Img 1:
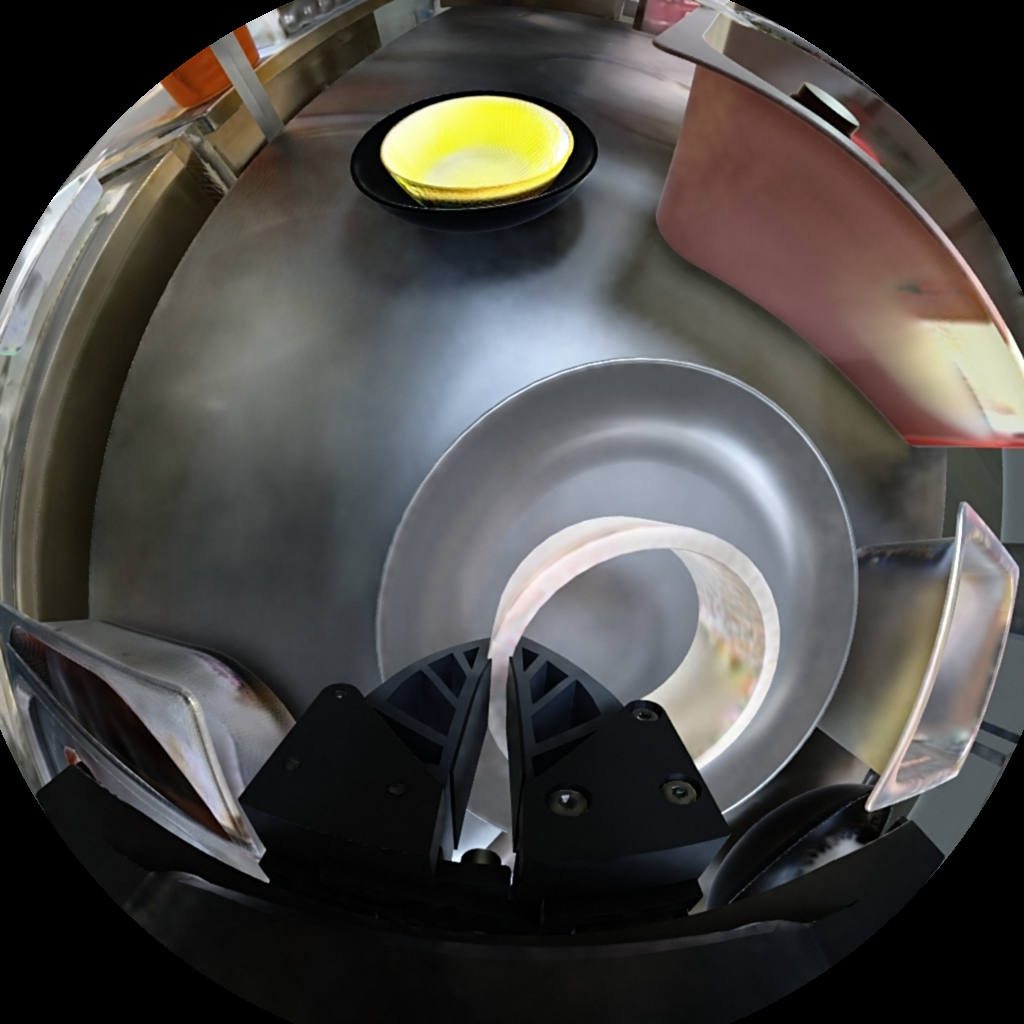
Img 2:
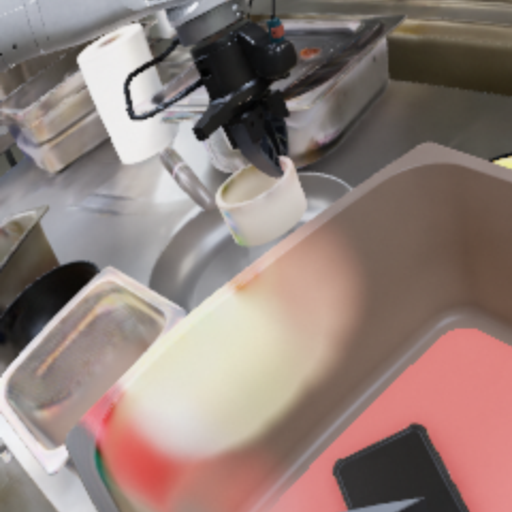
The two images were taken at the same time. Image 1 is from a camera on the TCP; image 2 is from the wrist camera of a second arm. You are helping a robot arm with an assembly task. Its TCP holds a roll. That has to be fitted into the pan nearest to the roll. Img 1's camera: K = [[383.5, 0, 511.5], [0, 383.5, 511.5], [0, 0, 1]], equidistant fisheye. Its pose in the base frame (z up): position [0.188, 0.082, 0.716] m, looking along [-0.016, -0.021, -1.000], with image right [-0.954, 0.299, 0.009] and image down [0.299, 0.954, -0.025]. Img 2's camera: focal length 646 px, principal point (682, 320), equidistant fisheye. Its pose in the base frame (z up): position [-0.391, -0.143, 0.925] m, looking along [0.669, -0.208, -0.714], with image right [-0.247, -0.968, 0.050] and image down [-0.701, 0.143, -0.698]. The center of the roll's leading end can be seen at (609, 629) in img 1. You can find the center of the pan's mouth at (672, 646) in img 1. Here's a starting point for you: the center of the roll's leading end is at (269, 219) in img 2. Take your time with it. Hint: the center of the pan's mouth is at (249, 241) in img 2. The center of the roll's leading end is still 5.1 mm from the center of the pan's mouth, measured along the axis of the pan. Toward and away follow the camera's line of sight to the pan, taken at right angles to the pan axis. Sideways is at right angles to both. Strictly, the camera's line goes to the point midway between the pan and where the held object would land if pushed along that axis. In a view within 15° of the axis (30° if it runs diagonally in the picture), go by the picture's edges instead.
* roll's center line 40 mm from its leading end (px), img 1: (641, 672)
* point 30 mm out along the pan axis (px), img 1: (704, 670)
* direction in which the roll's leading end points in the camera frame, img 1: [0.00, -0.03, 1.00]
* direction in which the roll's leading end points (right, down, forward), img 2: [0.01, 0.71, 0.71]
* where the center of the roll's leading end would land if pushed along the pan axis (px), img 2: (271, 223)
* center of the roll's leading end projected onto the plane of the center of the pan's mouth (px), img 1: (606, 625)

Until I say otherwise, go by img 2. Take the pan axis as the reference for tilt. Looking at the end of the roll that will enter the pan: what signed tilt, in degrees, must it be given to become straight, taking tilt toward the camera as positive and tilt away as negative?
-3°

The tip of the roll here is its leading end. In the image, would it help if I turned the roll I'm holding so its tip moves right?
No

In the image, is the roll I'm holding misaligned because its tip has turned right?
Yes

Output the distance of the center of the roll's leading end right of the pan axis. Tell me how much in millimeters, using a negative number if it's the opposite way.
29.3

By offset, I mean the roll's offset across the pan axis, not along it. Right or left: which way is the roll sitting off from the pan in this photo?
right

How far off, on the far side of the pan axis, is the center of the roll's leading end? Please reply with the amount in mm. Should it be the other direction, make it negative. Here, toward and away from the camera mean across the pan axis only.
13.2

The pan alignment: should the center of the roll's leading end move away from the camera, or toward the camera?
toward

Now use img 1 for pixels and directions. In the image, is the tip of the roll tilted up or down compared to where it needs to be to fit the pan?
up

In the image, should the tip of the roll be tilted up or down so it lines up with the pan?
down

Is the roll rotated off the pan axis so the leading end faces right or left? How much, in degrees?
right, 1°
